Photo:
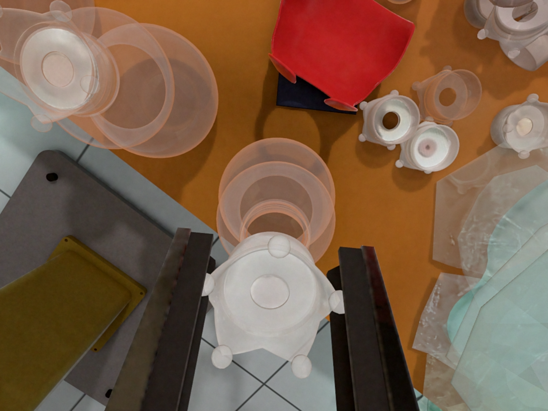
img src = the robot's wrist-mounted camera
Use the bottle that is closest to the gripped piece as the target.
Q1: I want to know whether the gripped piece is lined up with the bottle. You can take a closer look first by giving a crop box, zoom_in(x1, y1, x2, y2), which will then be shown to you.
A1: zoom_in(180, 160, 380, 360)
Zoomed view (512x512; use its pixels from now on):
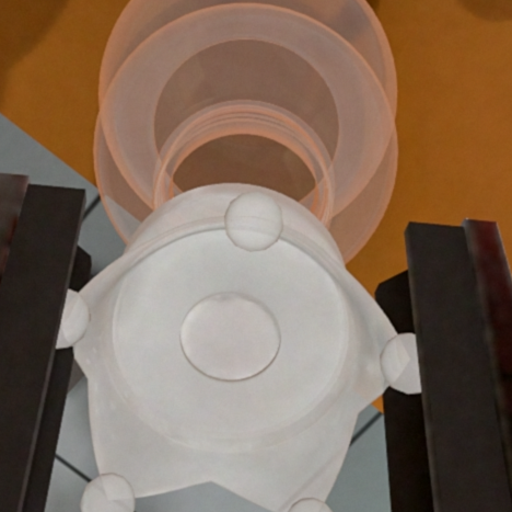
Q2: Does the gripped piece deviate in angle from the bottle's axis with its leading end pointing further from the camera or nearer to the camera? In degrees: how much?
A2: further, 1°
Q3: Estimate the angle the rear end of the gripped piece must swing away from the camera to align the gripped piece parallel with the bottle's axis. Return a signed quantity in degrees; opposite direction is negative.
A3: 1
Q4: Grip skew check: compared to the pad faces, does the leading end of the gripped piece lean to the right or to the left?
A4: right
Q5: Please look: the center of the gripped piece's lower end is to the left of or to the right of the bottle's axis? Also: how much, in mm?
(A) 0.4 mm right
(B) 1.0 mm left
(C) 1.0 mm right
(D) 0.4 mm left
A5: B
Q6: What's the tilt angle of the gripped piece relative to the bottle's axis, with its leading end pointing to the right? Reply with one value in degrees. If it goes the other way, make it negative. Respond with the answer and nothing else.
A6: -1
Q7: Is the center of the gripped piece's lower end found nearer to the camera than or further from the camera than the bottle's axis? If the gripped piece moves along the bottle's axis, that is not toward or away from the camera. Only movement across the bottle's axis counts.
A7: further
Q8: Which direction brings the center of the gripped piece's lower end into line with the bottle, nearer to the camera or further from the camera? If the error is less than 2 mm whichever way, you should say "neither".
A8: nearer
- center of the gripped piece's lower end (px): (232, 293)
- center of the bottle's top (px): (241, 208)
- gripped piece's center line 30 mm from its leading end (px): (228, 398)
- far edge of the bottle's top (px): (237, 290)
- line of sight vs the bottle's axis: 21°
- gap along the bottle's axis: 31.7 mm
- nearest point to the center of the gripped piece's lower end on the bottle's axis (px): (238, 278)
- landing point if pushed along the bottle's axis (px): (236, 221)
